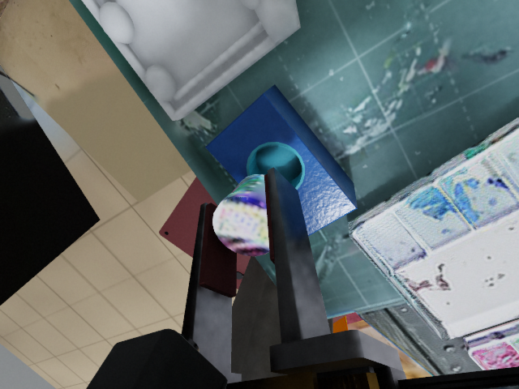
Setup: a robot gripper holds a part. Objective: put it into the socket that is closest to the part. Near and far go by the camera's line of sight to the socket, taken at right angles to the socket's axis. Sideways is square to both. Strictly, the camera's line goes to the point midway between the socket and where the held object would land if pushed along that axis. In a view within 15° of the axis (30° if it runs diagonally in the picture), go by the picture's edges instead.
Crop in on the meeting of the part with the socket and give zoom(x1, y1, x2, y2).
zoom(210, 110, 340, 240)
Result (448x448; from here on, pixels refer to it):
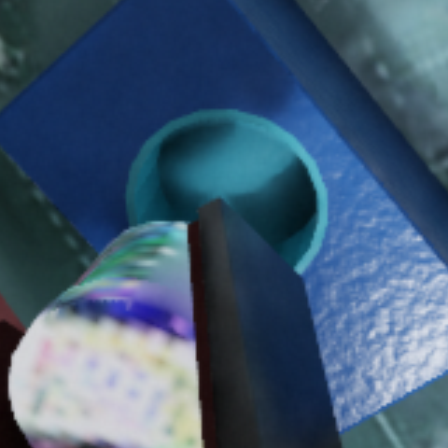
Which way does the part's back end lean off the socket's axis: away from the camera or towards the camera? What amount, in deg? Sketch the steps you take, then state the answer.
If it were straight, the part would be seen about 31° from end-on
It's seen about 32° from end-on
Its back end leans 32 - 31 = 1° away from the camera, so its leading end points towards the camera
Answer: away, 1°
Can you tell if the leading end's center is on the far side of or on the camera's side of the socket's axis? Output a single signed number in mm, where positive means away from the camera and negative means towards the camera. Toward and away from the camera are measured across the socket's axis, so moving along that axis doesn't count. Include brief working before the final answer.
Leading end at (175, 300), socket at (224, 208)
Gap along the axis ≈ 17.9 mm
Pushed straight in, it lands at (197, 253)
Its miss has a component of 51.8 px away from the camera
Scale that way ≈ 5.23 px/mm
Offset = 51.8 / 5.23 = 9.9 mm
Answer: 9.9
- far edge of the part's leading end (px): (146, 366)
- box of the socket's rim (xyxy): [134, 118, 318, 291]
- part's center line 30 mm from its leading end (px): (124, 407)
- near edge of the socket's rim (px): (261, 126)
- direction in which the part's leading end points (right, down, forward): [0.23, -0.47, 0.85]
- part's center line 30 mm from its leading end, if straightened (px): (128, 405)
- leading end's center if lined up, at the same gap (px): (205, 253)
